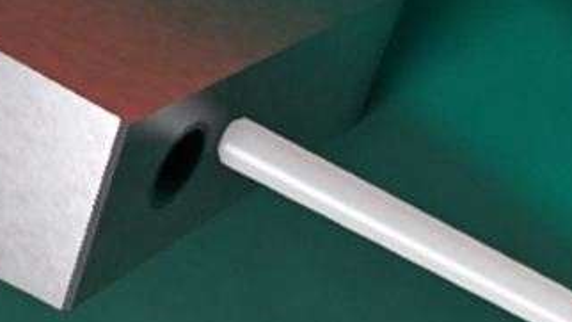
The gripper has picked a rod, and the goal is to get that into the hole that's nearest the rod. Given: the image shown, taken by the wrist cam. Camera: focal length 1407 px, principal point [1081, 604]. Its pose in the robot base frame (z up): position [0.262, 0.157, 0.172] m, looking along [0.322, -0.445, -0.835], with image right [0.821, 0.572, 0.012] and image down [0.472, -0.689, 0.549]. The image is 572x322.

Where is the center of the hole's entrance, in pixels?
[179, 165]

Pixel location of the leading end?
[227, 137]

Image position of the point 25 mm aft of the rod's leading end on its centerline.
[496, 277]

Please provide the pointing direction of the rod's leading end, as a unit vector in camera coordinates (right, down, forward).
[-0.82, -0.42, -0.38]

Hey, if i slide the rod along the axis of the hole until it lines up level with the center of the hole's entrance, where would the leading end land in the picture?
[214, 129]

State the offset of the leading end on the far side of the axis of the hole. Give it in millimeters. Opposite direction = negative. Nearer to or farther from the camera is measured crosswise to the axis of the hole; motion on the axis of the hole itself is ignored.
3.1

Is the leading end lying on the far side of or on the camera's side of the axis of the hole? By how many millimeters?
Far side, 3.1 mm

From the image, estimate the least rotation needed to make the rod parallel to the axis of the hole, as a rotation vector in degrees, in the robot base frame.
[0, -4, 0]

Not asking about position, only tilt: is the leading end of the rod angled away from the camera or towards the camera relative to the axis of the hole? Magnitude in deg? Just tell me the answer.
Towards, 3°

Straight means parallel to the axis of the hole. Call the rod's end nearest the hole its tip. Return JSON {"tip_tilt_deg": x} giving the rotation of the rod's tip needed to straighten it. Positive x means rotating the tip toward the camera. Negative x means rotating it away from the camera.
{"tip_tilt_deg": -3}

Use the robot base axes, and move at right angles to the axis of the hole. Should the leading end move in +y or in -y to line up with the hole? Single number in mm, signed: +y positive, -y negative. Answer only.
-2.3

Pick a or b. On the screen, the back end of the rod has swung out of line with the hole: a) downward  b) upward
b

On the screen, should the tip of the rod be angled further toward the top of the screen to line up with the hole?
Yes

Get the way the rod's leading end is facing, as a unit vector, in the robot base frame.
[-1.00, -0.01, 0.07]

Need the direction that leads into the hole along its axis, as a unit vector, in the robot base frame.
[-1.00, 0.00, 0.00]
